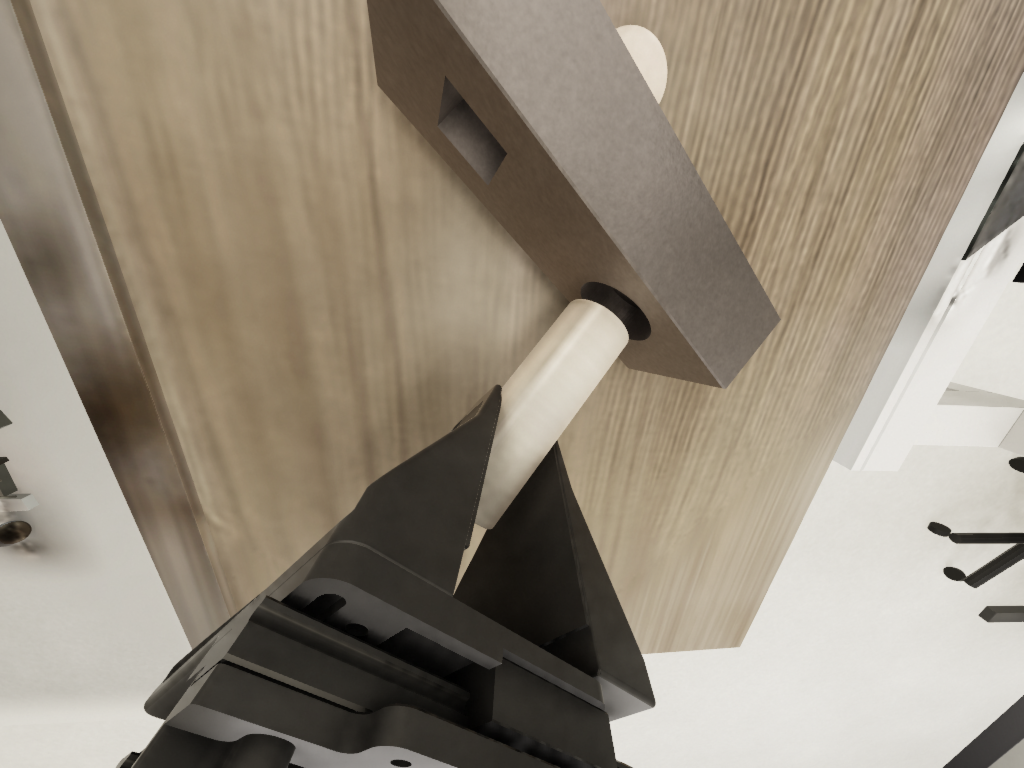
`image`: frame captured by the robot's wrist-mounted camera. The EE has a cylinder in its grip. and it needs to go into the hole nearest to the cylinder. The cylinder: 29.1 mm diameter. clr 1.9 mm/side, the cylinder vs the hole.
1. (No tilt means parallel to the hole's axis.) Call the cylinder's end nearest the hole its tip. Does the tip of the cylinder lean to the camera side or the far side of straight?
It leans to the far side, by 7°.
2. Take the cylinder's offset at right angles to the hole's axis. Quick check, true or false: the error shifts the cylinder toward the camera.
False
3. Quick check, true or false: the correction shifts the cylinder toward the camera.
True
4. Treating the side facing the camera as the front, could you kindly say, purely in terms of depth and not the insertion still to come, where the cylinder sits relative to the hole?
Behind it
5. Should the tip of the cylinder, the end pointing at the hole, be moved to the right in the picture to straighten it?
Yes
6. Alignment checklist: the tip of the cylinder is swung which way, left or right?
left
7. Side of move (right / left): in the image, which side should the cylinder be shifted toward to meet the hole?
Right
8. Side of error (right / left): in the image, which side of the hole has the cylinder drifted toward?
Left
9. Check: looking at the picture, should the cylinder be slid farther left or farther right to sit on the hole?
Farther right
